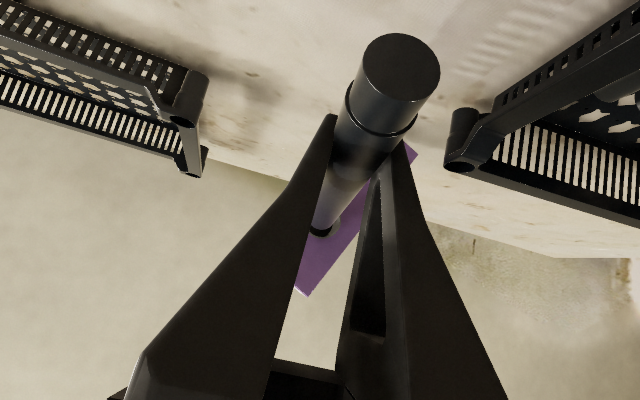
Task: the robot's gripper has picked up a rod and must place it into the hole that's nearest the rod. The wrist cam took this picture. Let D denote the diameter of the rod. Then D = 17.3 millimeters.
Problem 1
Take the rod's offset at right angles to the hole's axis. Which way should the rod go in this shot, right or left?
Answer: It should go right.
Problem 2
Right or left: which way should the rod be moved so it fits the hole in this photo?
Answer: right
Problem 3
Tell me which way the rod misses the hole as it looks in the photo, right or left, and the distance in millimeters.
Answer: Left, 2 millimeters
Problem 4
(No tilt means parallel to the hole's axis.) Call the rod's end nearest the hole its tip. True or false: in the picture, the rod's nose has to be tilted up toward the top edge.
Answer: True
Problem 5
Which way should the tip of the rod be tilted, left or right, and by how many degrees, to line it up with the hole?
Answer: Left, 6.2 degrees
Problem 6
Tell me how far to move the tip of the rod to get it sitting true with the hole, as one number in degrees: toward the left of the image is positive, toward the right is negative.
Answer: 6.2°
